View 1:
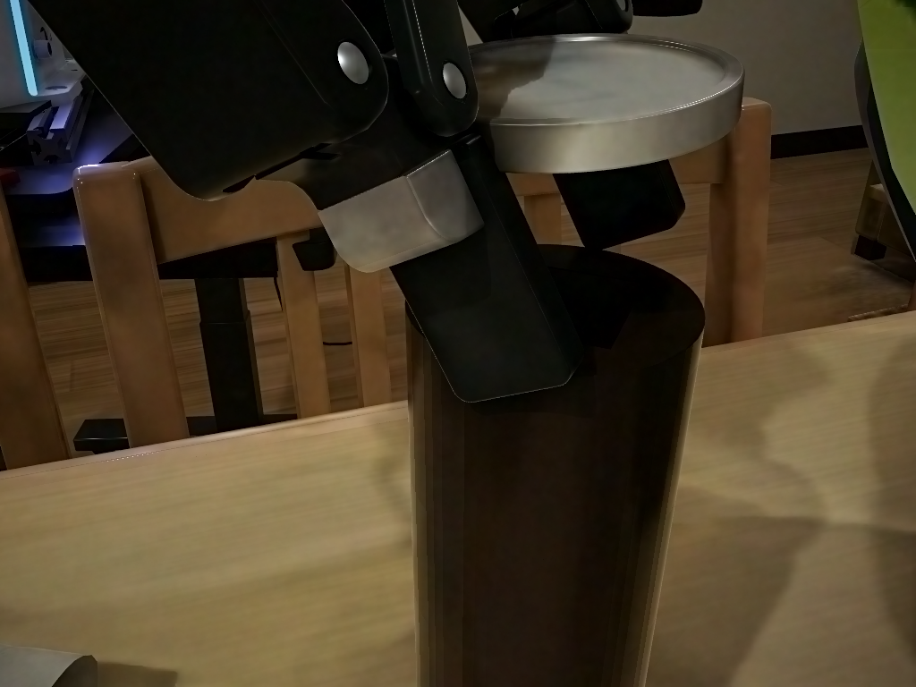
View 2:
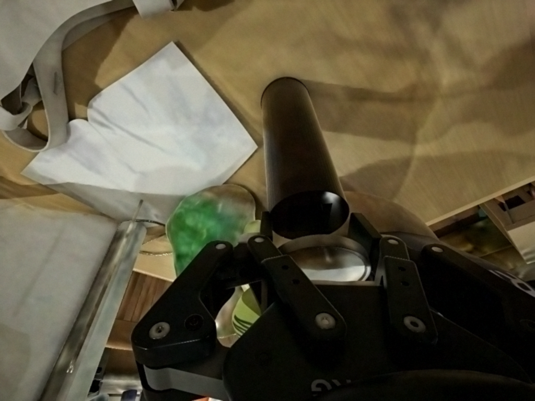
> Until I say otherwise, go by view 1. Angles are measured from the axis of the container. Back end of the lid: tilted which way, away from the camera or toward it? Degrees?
Toward the camera, 3°
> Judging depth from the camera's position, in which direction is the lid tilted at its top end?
Toward the camera's position
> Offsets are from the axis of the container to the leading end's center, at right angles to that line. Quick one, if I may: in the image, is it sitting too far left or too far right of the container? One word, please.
left
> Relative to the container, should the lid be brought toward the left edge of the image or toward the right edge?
It should be brought toward the right edge.
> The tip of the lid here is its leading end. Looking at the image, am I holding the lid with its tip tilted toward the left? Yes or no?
No
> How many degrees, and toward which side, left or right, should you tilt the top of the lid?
4 degrees, right
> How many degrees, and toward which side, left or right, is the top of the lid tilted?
4 degrees, left
